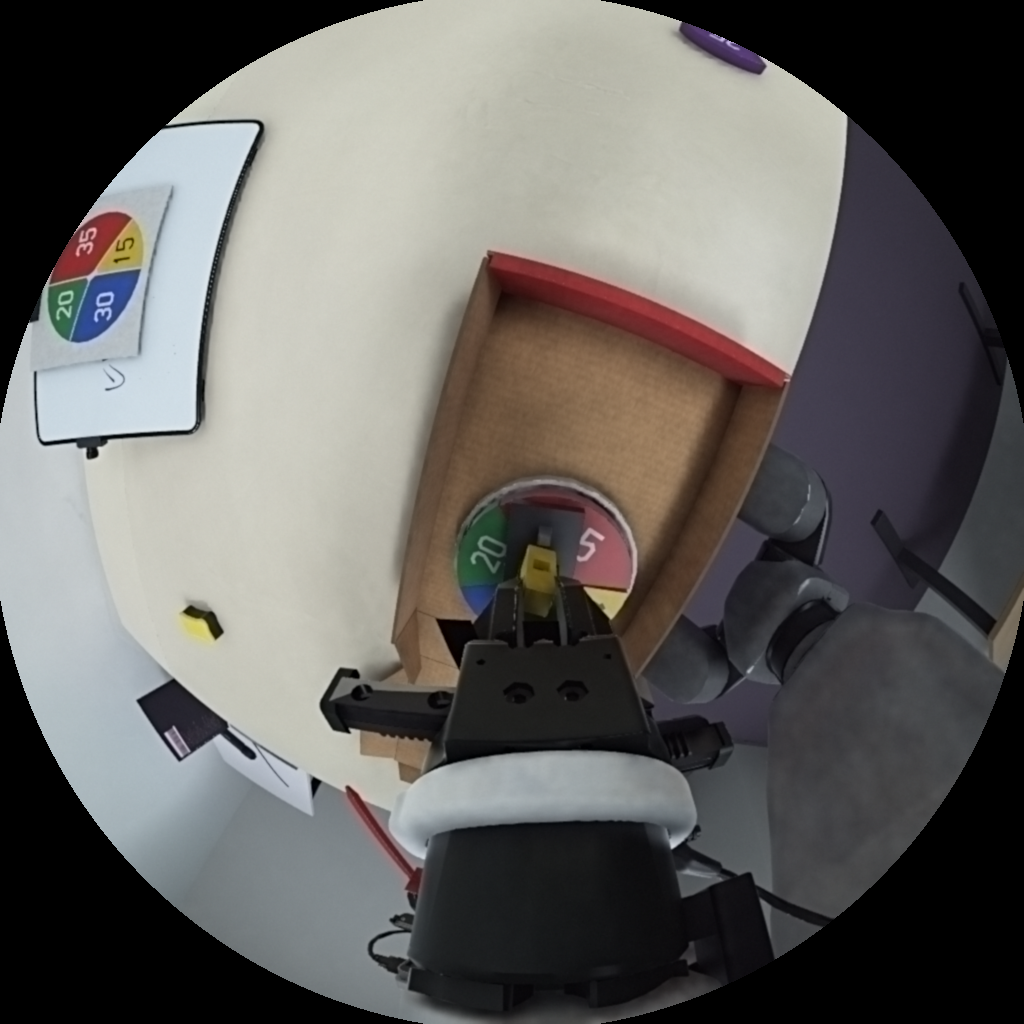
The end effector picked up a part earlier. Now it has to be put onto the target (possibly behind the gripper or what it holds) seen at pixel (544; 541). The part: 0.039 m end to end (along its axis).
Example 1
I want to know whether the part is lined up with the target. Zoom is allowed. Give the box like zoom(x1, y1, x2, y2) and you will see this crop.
zoom(500, 510, 600, 610)
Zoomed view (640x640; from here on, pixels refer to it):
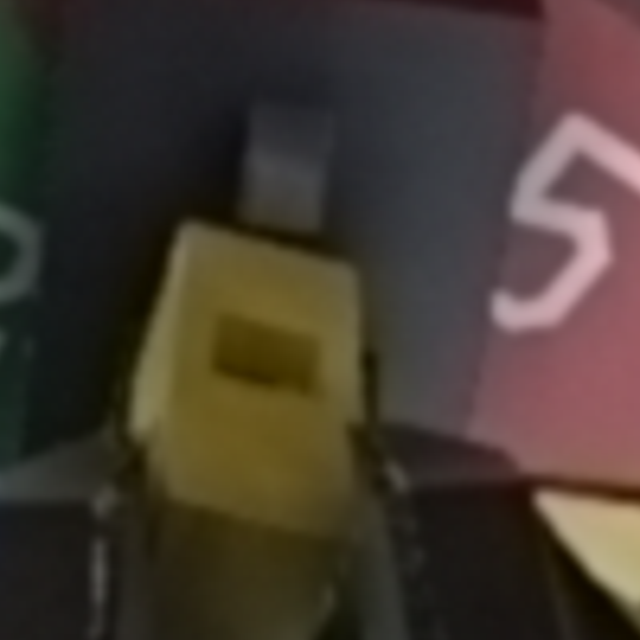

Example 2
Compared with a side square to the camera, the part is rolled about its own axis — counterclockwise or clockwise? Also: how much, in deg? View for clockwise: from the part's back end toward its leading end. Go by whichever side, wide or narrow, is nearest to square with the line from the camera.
Clockwise, 15 deg

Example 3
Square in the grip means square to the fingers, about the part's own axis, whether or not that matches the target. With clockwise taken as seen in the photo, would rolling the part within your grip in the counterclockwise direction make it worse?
No

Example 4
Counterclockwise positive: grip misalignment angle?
-19°

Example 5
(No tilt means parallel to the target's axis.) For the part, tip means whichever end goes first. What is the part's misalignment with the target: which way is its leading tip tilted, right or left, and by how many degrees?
Left, 2 degrees

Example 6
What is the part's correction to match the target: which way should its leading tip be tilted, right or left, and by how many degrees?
Right, 2 degrees

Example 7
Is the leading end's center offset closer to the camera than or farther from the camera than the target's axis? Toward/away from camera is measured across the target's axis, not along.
Farther

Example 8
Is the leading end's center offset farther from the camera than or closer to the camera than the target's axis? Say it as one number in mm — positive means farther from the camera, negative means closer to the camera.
9

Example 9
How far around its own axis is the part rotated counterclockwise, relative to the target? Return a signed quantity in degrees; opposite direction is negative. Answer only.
-9

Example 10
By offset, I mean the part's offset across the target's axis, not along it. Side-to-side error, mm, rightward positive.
-2 mm

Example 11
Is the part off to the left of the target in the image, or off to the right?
It's off to the left.

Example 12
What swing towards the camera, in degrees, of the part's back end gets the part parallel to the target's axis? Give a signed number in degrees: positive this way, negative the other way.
-1

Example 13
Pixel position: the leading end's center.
(245, 318)

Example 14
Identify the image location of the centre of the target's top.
(281, 201)

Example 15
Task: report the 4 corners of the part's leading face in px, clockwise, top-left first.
(186, 219), (355, 266), (302, 412), (138, 367)

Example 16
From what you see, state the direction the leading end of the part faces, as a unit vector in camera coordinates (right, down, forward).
[0.09, -0.35, 0.93]

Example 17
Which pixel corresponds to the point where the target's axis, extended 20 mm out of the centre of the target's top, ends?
(270, 320)

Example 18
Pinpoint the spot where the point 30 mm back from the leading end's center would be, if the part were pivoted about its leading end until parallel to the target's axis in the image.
(221, 523)

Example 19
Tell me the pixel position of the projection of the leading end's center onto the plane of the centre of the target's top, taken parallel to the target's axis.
(247, 301)
